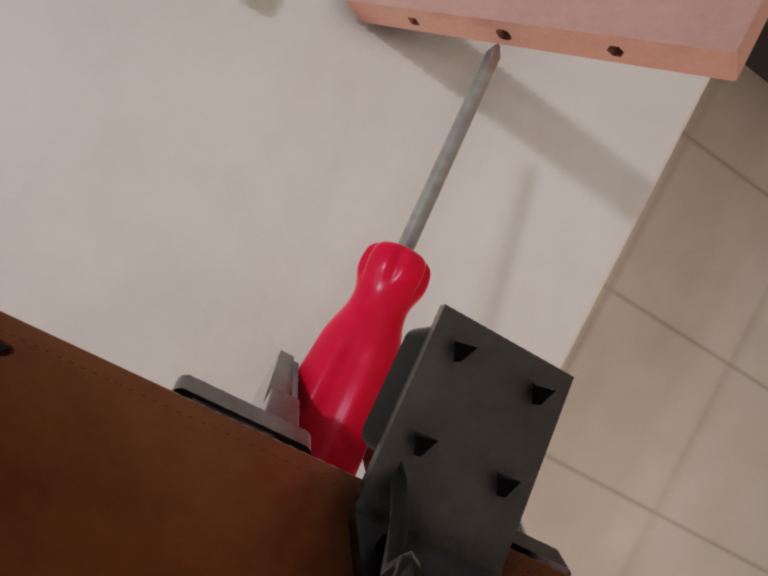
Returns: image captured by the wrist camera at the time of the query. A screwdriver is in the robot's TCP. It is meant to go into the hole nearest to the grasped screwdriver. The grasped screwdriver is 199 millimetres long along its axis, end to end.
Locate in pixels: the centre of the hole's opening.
(503, 34)
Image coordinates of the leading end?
(497, 44)
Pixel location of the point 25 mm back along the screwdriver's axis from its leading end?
(474, 96)
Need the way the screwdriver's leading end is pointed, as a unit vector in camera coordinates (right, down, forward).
[0.40, -0.87, 0.30]
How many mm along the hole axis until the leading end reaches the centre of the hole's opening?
5.5 mm
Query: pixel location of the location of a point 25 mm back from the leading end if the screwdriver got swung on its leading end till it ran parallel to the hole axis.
(467, 102)
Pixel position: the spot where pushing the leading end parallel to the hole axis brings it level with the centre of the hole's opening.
(504, 32)
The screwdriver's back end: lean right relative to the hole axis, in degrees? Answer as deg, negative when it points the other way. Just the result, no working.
3
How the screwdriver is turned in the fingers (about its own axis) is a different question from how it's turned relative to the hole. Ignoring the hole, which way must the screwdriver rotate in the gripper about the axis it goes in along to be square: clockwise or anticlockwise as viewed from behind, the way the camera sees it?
anticlockwise
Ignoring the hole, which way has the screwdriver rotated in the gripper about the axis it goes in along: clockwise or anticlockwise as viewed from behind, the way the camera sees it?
clockwise
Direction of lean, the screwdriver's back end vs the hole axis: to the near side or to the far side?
Near side
